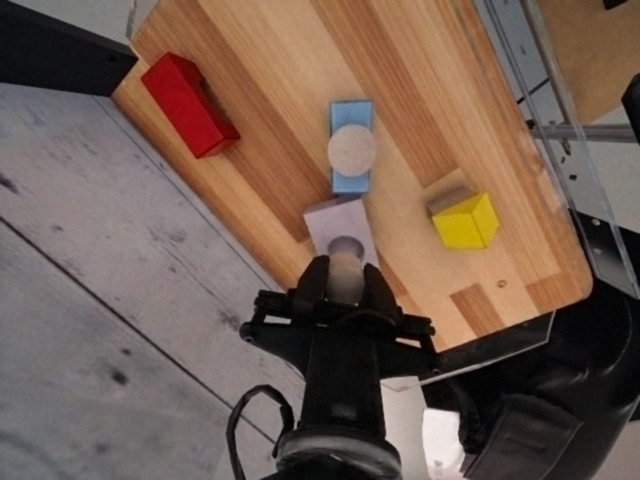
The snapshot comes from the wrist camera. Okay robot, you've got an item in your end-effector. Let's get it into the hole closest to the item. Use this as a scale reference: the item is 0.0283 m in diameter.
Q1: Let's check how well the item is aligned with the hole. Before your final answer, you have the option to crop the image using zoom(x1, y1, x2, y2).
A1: zoom(300, 200, 400, 300)
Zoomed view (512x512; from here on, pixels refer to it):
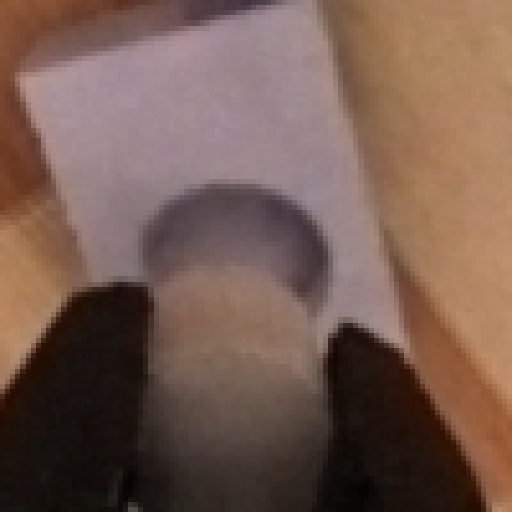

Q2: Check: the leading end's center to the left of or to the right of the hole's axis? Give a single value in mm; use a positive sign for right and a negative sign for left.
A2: -0.6

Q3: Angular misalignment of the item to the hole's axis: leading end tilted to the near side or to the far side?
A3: Far side
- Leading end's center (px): (222, 352)
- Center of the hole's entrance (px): (231, 272)
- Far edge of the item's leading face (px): (217, 437)
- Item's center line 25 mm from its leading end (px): (224, 435)
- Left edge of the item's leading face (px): (126, 346)
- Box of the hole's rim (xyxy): [134, 182, 331, 357]
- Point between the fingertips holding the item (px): (225, 363)
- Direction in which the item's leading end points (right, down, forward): [0.08, -0.31, 0.95]
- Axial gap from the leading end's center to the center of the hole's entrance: 24.1 mm
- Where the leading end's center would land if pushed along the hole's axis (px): (227, 277)
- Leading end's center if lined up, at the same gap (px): (226, 348)
